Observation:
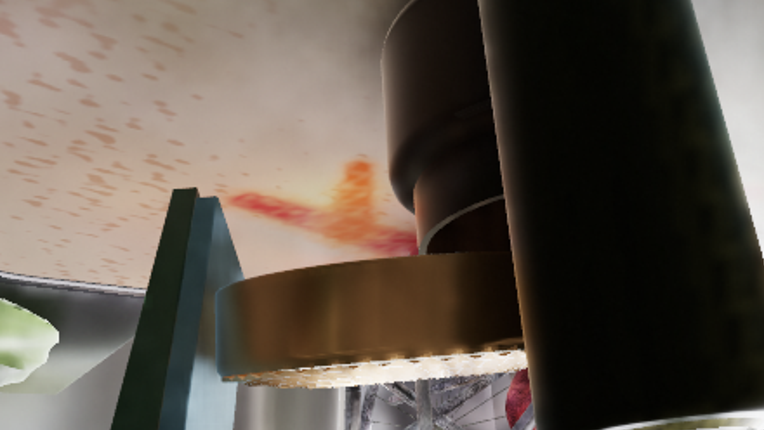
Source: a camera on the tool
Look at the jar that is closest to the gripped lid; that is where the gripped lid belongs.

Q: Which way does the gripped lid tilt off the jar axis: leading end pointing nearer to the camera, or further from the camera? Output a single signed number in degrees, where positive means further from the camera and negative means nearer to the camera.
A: -12
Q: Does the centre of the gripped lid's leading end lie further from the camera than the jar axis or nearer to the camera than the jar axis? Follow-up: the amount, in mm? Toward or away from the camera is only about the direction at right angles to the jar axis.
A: 8.8 mm nearer
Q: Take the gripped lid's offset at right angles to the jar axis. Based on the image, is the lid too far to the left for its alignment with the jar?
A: Yes
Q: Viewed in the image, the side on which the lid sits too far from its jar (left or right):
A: Left
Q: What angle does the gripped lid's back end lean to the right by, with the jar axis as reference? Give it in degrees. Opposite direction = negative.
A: -1
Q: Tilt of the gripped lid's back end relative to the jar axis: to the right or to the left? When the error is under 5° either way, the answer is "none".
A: none
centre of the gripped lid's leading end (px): [407, 282]
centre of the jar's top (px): [562, 241]
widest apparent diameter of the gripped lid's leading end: 380 px
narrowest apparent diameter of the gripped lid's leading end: 45 px
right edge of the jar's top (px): [709, 224]
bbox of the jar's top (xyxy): [420, 177, 711, 287]
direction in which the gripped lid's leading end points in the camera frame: [-0.08, -0.97, 0.23]
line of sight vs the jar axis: 70°
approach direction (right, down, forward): [-0.09, -0.90, 0.43]
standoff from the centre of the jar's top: 6.8 mm
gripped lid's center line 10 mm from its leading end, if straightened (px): [412, 349]
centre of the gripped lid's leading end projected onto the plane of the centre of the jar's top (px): [404, 239]
